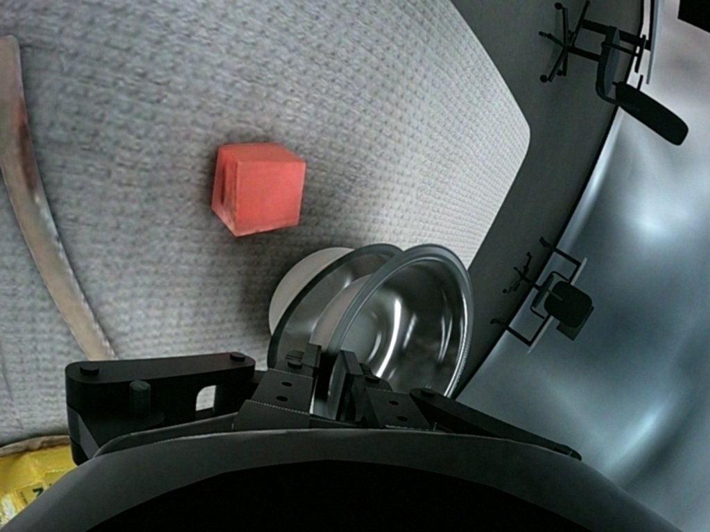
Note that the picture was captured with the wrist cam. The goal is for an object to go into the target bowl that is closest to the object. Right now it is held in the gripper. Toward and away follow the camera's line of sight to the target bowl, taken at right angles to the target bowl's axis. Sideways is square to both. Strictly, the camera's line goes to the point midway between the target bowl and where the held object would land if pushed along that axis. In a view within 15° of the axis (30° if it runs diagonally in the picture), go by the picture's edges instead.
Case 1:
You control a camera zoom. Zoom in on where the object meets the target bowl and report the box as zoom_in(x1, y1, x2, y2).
zoom_in(50, 150, 420, 520)
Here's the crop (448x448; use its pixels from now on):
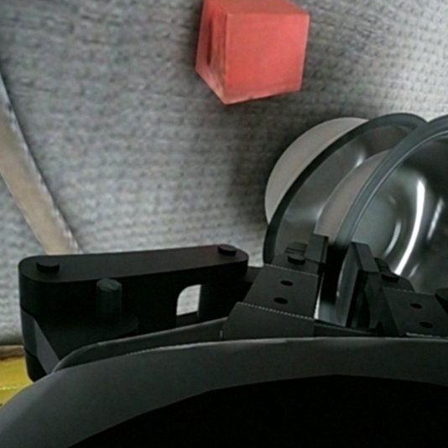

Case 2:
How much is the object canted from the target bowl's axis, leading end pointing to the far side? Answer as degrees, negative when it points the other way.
16

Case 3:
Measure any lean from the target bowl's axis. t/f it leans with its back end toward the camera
true

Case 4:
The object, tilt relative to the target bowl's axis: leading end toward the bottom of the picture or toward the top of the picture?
Down

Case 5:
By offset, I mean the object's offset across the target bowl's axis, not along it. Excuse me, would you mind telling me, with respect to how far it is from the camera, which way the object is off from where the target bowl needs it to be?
Too near the camera

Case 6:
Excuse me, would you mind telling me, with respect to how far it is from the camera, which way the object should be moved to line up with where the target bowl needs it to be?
Farther from the camera
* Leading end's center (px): (370, 230)
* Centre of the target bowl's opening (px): (359, 211)
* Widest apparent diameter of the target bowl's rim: 197 px
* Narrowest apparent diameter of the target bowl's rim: 98 px
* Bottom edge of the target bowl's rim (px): (292, 281)
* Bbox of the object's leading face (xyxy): [314, 163, 416, 293]
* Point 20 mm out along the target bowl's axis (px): (382, 232)
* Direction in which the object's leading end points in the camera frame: [-0.68, -0.18, 0.71]
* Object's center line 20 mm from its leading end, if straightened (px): (397, 255)
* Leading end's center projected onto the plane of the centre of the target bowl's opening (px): (339, 200)
